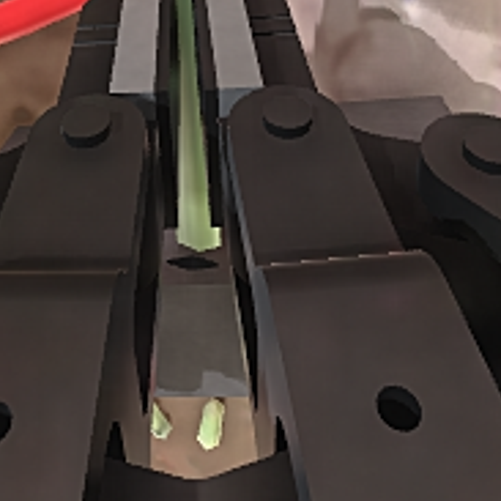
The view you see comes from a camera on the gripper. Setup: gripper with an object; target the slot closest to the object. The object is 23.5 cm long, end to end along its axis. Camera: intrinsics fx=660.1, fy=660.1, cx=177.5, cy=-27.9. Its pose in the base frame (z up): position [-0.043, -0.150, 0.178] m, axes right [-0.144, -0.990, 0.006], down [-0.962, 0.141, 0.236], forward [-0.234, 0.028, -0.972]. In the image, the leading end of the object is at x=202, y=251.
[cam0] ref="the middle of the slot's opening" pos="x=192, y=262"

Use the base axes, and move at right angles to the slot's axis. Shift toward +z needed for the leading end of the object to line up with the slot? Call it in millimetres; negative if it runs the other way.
0.4

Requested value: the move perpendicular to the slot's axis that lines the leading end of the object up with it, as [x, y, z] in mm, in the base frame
[0.0, 2.2, 0.4]

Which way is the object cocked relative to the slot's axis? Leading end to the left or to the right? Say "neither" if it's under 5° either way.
neither

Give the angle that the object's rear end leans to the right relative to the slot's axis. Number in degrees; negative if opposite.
-1

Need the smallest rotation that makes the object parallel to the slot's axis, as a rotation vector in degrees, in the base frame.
[0, 0, -1]

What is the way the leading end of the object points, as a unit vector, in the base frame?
[-1.00, -0.01, 0.01]
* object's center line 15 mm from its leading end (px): x=190, y=180
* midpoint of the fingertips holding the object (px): x=184, y=26
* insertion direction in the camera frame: [0.14, 0.96, 0.23]
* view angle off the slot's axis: 53°
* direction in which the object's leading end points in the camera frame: [0.16, 0.96, 0.23]
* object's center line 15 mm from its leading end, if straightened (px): x=191, y=180
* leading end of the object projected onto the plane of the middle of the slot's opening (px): x=203, y=259
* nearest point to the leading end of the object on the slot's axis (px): x=191, y=254
